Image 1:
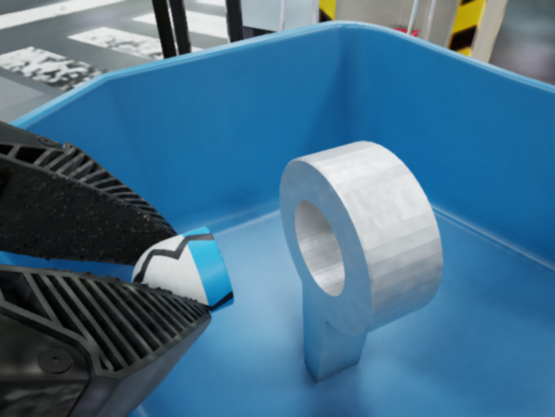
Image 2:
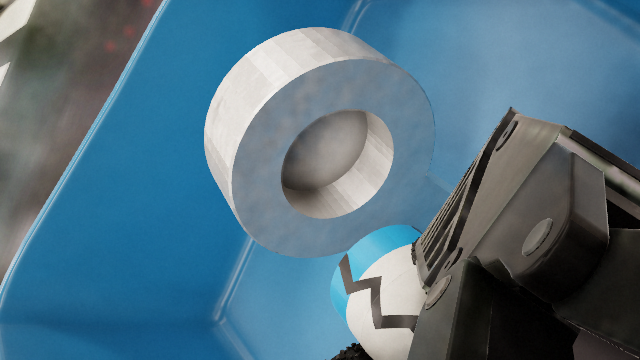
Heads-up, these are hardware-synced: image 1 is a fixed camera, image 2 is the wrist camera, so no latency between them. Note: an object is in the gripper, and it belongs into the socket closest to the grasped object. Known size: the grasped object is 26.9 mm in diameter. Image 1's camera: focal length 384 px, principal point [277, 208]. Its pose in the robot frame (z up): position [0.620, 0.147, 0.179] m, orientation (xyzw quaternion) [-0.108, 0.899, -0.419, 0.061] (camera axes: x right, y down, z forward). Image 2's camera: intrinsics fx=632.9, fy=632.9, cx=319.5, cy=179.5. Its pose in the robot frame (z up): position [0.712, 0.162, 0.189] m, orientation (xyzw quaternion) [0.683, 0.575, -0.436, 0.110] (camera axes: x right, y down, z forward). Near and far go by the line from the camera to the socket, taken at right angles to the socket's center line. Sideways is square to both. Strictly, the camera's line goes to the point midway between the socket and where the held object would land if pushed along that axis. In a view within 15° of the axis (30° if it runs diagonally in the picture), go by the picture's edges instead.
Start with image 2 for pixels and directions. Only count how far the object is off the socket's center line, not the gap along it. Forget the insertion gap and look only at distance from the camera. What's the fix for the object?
Move it toward the camera.
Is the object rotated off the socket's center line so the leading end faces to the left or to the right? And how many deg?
Left, 2.1°
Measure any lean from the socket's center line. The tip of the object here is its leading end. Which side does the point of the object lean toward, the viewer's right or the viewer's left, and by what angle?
The viewer's left, 2.1°
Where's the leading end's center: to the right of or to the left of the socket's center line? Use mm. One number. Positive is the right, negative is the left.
-9
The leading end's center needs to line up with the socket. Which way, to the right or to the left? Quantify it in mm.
Right, 9 mm
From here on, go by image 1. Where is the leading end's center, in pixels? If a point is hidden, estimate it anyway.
[218, 264]
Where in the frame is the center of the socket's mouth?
[317, 248]
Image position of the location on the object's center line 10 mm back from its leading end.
[189, 276]
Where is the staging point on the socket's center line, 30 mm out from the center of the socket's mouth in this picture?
[230, 279]
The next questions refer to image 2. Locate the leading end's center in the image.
[381, 273]
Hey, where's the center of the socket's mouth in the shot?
[339, 166]
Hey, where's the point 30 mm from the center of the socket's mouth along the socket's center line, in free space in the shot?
[396, 228]
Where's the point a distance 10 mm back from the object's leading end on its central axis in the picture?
[404, 300]
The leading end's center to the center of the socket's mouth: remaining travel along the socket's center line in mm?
31 mm
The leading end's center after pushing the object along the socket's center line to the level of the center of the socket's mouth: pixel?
[327, 205]
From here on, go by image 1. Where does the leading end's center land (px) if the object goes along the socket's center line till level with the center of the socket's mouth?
[301, 236]
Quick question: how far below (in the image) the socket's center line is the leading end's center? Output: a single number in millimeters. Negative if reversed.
-5
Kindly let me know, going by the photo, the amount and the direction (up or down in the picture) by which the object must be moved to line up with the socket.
Down, 5 mm
